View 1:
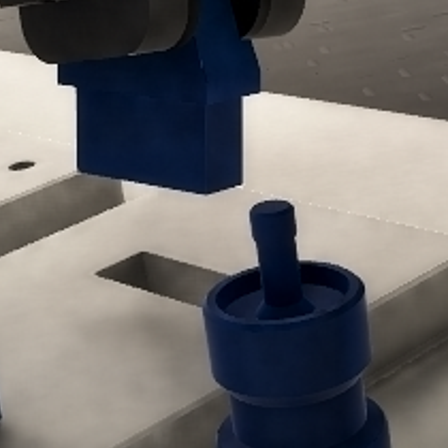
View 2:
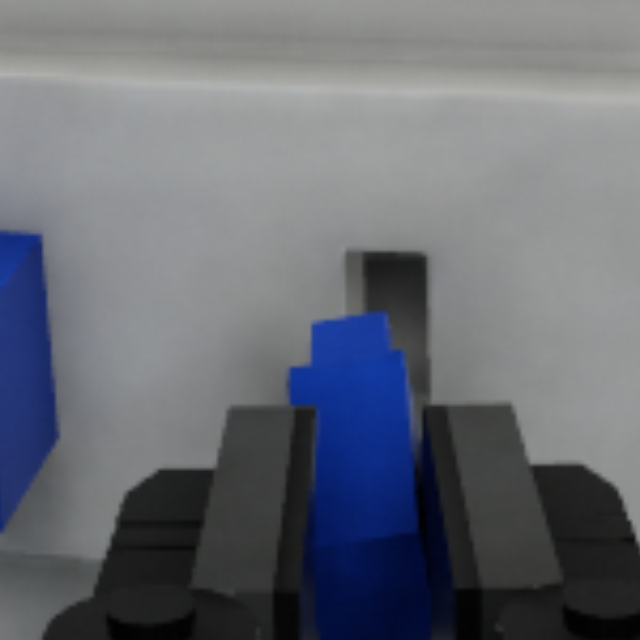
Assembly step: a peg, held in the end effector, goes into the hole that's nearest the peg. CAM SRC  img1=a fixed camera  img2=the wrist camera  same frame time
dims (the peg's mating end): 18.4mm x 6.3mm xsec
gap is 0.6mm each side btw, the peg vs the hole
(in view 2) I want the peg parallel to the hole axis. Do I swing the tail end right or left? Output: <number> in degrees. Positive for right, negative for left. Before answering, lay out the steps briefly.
Leading end at (367, 412)
20 mm back along its center line: (369, 544)
If it were straight, that would be at (325, 541)
The difference has a component of 43.4 px right
At about 13.26 px/mm, that's 43.4 / 13.26 = 3.3 mm
Its tail end leans asin(3.3 / 20) = 9° that way, so its leading end points left
Answer: -9
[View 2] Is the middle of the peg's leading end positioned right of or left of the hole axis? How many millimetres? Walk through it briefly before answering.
Leading end at (367, 412), hole at (387, 351)
Gap along the axis ≈ 11.6 mm
Pushed straight in, it lands at (388, 349)
Its miss has a component of 0.4 px right
Scale that way ≈ 11.15 px/mm
Offset = 0.4 / 11.15 = 0.0 mm
Answer: 0.0 mm
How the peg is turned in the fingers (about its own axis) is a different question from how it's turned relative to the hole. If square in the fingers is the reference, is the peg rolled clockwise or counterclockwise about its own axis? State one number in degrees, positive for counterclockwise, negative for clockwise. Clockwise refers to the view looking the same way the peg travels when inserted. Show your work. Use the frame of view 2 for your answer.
Across its leading end, its midline runs from (330, 418) to (404, 406)
Square in the fingers, that would run from (330, 413) to (404, 412)
So it's rolled about 10° counterclockwise
Answer: 10
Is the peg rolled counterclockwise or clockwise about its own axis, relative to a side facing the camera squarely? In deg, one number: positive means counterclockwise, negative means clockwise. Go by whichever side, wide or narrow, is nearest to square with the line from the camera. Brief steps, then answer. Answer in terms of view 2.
Across its leading end, its midline runs from (330, 418) to (404, 406)
Square to the camera, that would run from (330, 413) to (404, 411)
So it's rolled about 9° counterclockwise
Answer: 9
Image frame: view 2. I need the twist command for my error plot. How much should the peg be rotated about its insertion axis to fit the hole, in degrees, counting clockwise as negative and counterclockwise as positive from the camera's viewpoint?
-9°
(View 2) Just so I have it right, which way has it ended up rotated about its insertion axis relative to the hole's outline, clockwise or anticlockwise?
Anticlockwise
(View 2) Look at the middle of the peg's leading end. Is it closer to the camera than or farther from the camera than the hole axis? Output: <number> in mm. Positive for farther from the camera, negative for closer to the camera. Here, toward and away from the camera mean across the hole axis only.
-0.2
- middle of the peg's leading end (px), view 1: (158, 178)
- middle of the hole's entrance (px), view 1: (174, 278)
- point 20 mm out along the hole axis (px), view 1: (147, 105)
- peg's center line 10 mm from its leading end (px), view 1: (157, 87)
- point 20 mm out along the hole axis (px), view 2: (350, 464)
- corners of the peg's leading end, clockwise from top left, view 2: (311, 322), (386, 310), (421, 499), (349, 510)
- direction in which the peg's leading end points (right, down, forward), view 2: [-0.03, -0.37, 0.93]
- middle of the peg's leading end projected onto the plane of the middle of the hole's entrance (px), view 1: (173, 277)
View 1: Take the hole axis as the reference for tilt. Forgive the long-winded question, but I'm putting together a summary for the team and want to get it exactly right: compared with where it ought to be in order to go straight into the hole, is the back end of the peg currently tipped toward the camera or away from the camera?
Away
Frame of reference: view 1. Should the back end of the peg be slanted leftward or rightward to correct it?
It should be slanted leftward.
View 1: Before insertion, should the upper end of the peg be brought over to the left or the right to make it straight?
left
